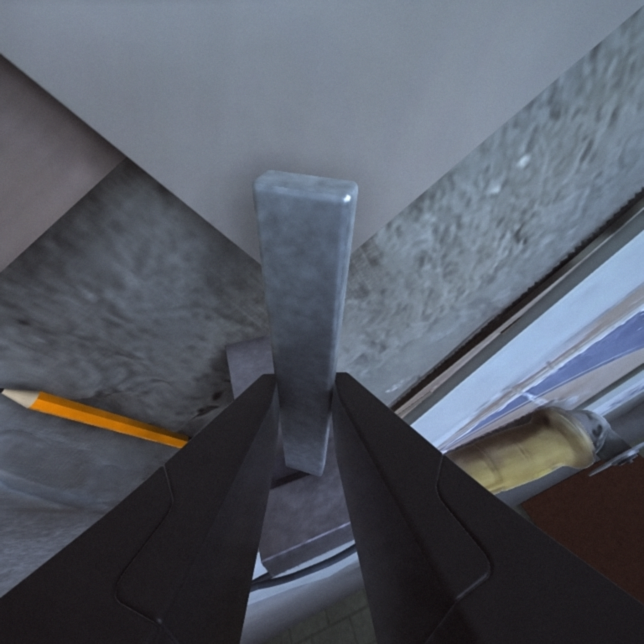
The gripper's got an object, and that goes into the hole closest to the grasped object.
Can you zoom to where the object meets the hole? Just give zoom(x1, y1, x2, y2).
zoom(230, 370, 400, 540)
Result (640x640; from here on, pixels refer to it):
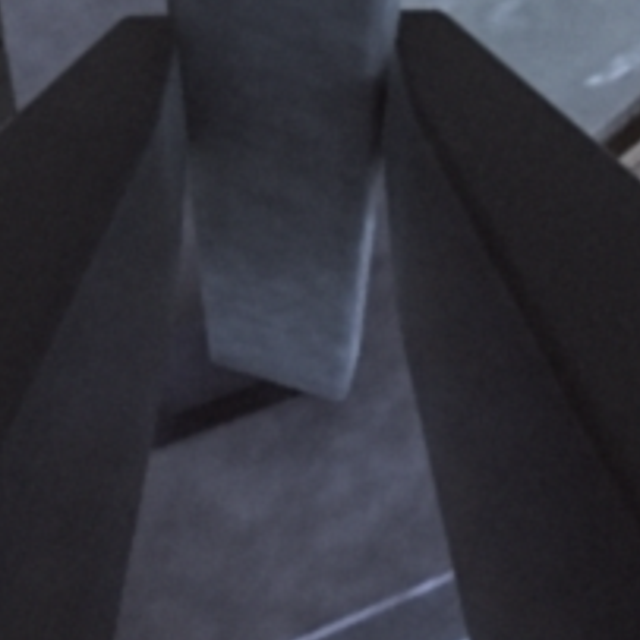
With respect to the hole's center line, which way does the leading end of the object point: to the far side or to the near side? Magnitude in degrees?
1° to the far side
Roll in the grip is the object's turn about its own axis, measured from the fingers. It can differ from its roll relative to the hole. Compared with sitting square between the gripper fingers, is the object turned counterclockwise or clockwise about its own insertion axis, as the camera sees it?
Clockwise
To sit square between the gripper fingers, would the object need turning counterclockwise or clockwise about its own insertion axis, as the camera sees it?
Counterclockwise
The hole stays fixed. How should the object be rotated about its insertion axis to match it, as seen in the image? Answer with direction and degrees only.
counterclockwise 36 degrees
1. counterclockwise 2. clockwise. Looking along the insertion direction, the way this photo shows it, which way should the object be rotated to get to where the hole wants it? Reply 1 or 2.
1
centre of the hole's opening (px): (222, 365)
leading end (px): (284, 354)
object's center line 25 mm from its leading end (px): (284, 238)
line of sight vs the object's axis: 20°
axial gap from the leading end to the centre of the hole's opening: 2 mm
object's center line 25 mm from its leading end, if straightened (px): (276, 235)
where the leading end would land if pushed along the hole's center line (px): (285, 363)
